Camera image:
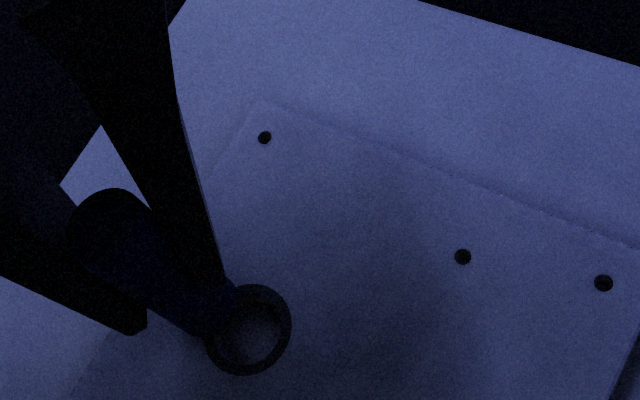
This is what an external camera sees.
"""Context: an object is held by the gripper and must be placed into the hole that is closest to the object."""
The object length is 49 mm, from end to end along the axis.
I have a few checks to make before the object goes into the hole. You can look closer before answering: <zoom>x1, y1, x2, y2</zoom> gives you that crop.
<zoom>30, 80, 350, 400</zoom>
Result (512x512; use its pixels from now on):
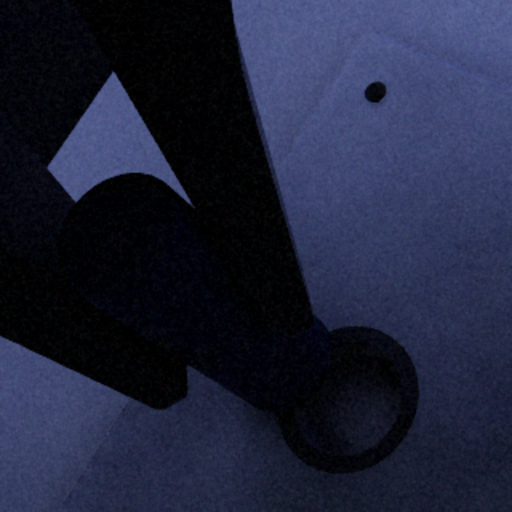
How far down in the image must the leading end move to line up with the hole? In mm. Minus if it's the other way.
+6
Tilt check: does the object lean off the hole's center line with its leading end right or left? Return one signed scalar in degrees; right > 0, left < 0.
0
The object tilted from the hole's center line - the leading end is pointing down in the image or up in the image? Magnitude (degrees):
down, 1°
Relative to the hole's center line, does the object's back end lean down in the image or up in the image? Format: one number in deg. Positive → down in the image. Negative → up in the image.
-1
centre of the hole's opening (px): (347, 398)
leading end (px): (283, 360)
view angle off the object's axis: 29°
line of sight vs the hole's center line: 26°
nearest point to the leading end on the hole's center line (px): (343, 395)
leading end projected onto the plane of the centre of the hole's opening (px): (288, 363)
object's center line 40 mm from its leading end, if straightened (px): (152, 269)
